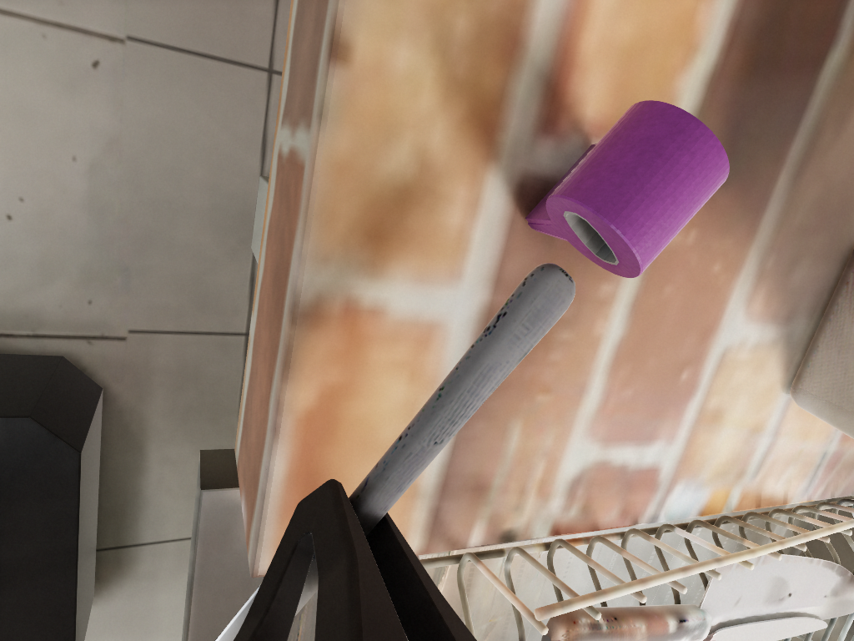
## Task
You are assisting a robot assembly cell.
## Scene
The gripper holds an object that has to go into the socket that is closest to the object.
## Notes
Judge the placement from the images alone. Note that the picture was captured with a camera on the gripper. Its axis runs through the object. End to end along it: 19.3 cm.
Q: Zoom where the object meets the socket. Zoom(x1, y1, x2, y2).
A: zoom(410, 200, 660, 450)
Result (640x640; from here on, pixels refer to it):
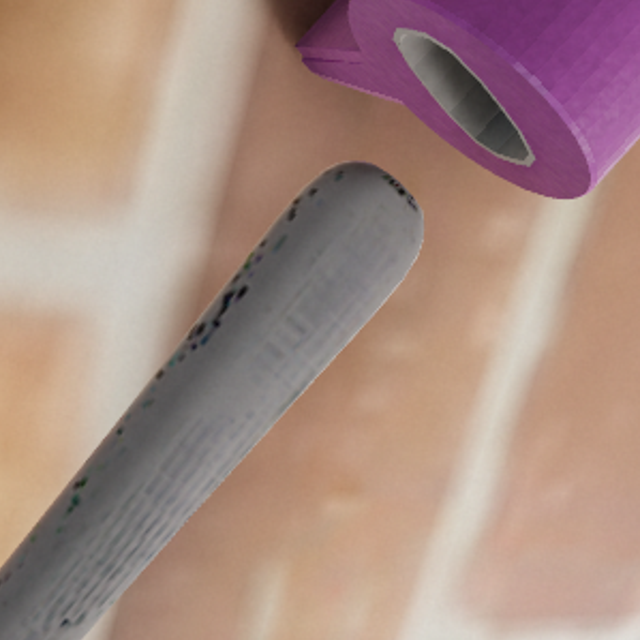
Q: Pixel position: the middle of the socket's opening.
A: (463, 98)
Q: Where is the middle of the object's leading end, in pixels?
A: (395, 184)
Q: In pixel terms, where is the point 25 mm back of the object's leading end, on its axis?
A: (240, 367)
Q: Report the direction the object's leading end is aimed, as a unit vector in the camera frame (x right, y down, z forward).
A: [0.64, -0.77, -0.03]
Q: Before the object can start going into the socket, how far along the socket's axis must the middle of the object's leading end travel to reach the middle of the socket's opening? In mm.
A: 11.4 mm
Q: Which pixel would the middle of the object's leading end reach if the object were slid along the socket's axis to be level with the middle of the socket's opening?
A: (469, 103)
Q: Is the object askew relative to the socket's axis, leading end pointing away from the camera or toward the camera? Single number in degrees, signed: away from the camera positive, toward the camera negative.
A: -2
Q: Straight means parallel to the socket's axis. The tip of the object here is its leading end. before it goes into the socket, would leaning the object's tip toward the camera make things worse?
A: yes
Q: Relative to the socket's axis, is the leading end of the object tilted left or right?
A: left
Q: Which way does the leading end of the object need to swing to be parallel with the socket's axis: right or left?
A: right
